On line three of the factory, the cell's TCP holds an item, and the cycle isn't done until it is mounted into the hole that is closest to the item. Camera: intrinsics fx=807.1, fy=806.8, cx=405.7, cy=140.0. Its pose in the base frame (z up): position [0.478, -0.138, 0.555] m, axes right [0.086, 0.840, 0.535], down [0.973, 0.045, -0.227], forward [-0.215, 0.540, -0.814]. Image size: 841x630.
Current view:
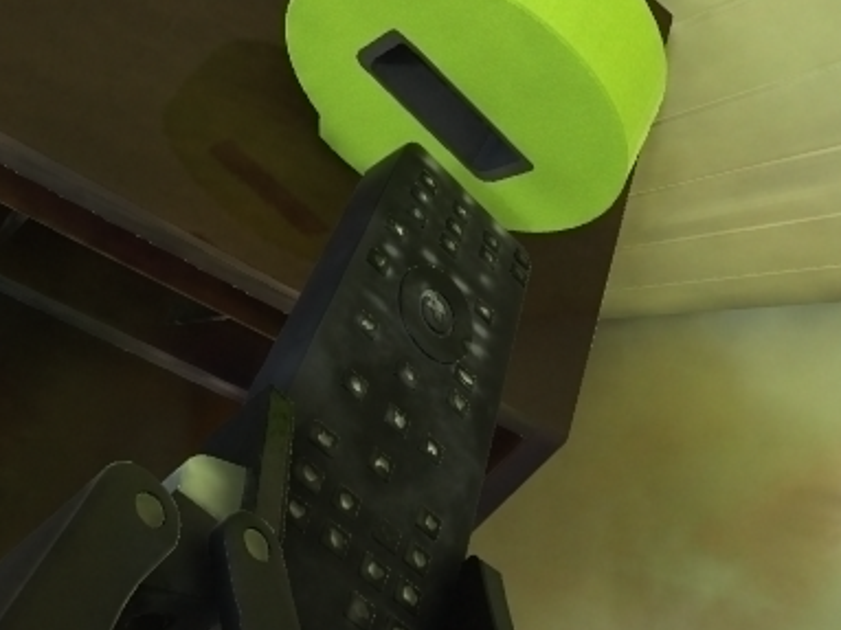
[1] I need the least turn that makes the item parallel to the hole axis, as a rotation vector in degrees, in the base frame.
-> [13, 16, 2]
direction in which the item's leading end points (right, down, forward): [0.28, -0.57, 0.78]
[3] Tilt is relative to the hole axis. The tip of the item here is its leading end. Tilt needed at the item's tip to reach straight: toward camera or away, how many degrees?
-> Toward, 20.0°
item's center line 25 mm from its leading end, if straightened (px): (413, 273)
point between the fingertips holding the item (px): (357, 491)
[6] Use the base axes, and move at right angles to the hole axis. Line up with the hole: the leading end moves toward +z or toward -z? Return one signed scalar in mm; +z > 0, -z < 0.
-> -15.0
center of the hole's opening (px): (443, 111)
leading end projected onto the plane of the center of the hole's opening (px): (498, 130)
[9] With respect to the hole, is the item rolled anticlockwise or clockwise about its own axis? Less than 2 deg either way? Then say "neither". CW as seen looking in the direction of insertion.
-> neither
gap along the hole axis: 36.7 mm
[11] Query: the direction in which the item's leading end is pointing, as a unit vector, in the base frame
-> [-0.69, 0.63, -0.36]
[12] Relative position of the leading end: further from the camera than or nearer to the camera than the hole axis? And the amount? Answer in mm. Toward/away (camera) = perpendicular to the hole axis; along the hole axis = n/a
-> nearer, 8.2 mm
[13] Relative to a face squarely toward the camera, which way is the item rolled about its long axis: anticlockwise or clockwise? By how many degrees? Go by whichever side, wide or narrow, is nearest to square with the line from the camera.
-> clockwise, 31.4 deg
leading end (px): (450, 211)
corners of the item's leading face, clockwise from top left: (368, 169), (416, 137), (531, 252), (480, 277)
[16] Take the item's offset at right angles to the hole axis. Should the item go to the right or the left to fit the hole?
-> It should go to the left.
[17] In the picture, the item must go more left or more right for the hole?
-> More left
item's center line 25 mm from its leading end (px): (430, 264)
